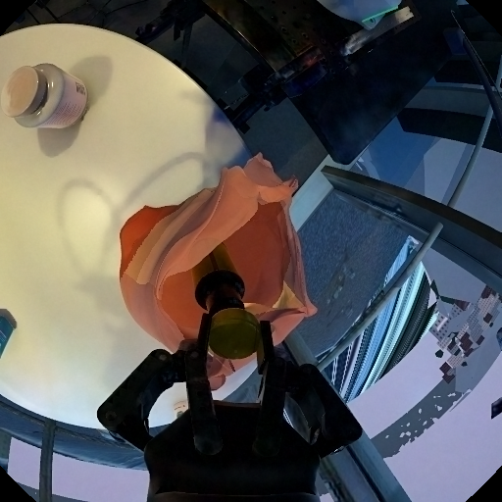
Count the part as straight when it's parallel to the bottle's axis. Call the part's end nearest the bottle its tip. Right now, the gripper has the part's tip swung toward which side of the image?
Right

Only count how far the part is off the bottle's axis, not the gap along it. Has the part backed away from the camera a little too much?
No

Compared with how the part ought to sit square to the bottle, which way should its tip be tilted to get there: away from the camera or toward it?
Toward it

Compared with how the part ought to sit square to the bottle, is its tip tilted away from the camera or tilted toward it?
Away from the camera
